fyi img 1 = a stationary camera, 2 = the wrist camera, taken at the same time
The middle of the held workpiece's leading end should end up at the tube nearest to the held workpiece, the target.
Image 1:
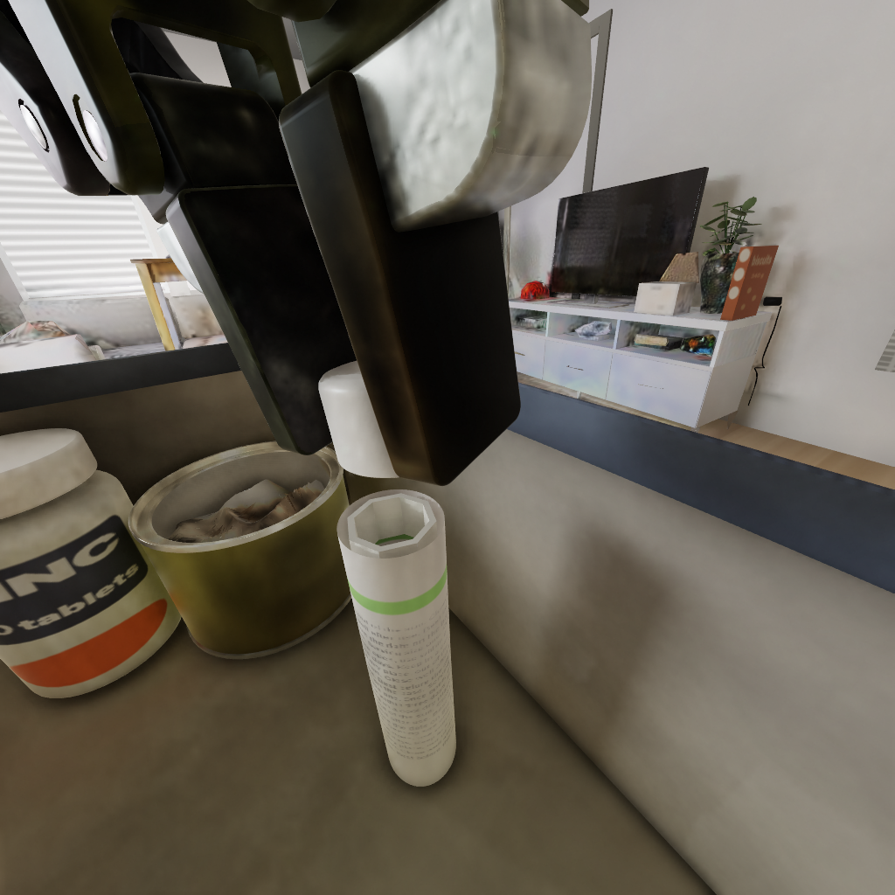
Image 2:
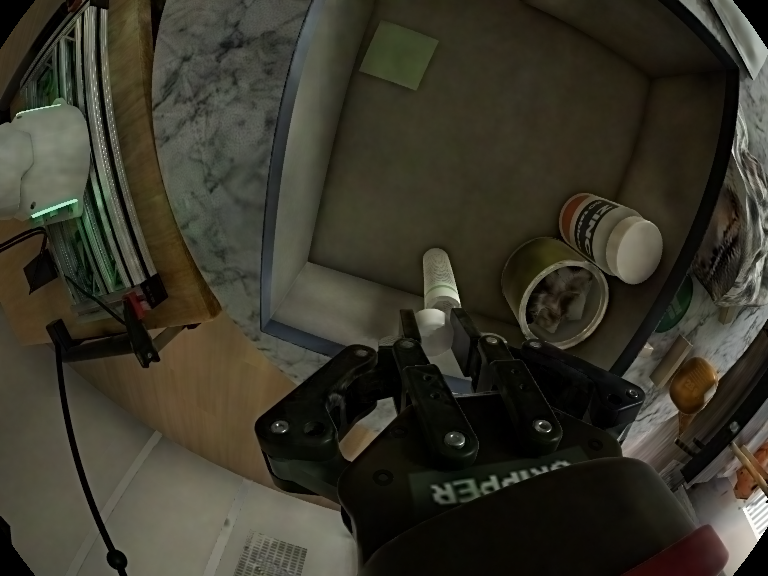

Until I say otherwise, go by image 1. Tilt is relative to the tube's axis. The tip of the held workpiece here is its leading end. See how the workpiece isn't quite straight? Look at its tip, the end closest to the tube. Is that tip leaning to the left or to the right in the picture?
Right
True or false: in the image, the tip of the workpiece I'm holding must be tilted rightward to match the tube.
False
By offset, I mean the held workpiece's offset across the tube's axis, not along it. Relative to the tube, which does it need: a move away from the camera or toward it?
away
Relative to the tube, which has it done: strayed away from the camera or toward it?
toward
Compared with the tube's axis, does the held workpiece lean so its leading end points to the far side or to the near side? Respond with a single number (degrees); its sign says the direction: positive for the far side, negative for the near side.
-4.6
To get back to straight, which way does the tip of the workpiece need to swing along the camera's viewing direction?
Away from the camera
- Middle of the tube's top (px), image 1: (391, 519)
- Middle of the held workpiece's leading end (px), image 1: (409, 444)
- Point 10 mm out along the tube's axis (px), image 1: (385, 480)
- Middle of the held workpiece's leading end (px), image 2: (429, 326)
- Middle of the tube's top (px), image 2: (443, 311)
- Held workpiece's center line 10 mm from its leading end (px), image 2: (431, 336)
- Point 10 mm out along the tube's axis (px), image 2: (444, 319)
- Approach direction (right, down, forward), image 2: [0.09, -0.43, 0.90]
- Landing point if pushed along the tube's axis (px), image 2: (428, 308)
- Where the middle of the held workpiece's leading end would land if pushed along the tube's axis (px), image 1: (419, 542)
